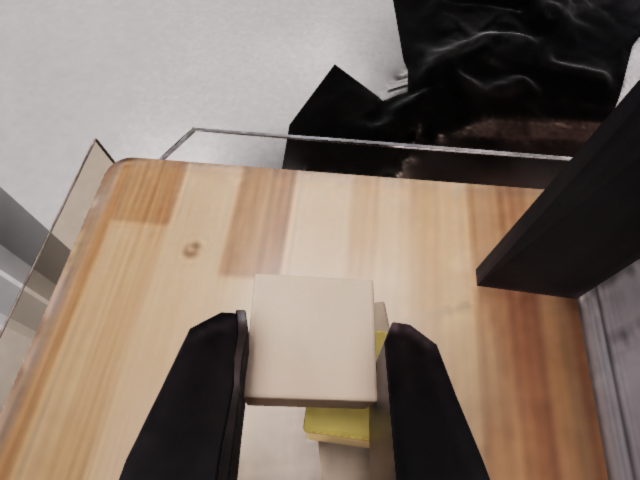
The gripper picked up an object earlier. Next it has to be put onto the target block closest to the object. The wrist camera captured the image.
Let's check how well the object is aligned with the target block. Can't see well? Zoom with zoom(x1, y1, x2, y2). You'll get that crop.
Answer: zoom(110, 120, 470, 480)
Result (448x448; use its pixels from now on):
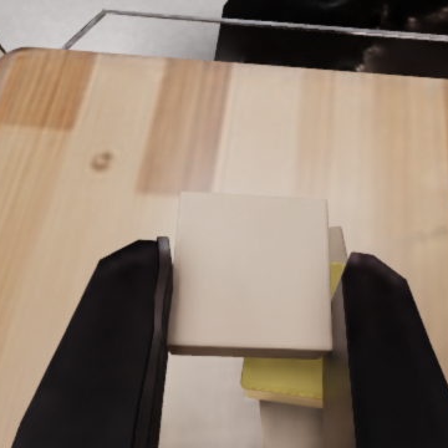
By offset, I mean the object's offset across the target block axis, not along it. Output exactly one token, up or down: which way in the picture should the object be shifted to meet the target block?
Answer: down
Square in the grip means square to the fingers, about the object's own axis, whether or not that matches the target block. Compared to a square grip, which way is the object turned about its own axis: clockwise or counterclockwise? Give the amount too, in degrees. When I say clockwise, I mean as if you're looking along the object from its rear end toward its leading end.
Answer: 2° counterclockwise
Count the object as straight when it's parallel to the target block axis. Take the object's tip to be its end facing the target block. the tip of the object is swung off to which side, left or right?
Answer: left
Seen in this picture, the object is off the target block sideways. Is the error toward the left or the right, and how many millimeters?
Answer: Toward the left, 14.9 mm
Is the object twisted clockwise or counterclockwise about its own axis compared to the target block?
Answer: Counterclockwise
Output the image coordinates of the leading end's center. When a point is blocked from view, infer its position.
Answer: (247, 284)
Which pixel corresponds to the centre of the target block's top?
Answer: (319, 325)
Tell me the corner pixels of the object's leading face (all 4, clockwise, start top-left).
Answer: (182, 214), (315, 221), (319, 360), (169, 355)
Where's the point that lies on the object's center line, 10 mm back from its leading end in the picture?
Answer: (251, 271)
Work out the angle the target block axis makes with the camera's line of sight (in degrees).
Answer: 11
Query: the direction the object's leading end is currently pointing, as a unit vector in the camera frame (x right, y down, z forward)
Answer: [-0.10, 0.46, 0.88]
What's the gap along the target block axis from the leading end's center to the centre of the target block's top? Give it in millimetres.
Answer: Can't tell exactly when looking along the axis: about 0 to 13 mm. A look from the side would help.
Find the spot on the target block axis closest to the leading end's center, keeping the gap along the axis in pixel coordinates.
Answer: (320, 323)
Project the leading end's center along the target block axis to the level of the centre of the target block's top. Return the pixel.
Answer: (247, 286)
